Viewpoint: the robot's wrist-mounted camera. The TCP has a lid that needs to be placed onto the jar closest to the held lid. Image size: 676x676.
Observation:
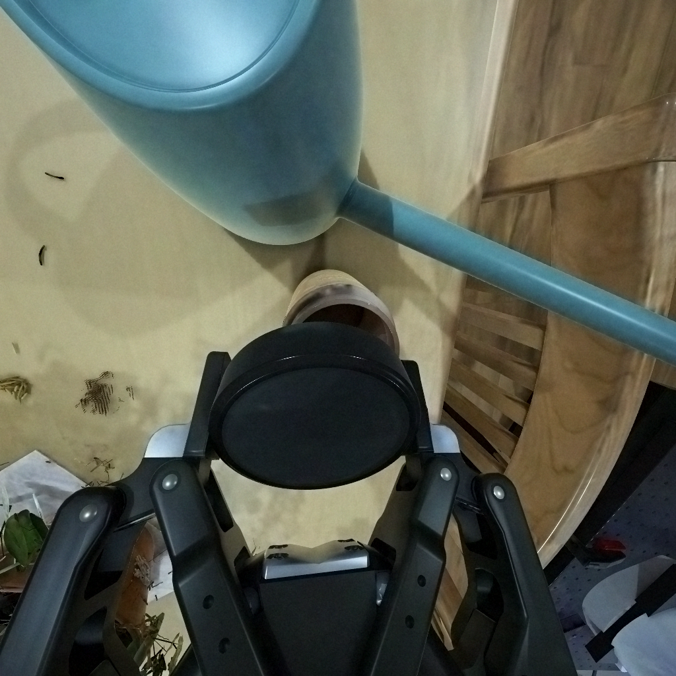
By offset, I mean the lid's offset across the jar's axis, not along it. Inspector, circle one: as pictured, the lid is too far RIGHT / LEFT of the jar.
Left
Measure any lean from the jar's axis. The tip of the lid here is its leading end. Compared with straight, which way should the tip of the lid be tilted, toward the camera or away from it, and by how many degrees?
Away from the camera, 14°
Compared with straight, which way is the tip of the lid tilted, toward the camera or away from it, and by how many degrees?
Toward the camera, 14°
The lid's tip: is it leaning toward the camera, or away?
toward
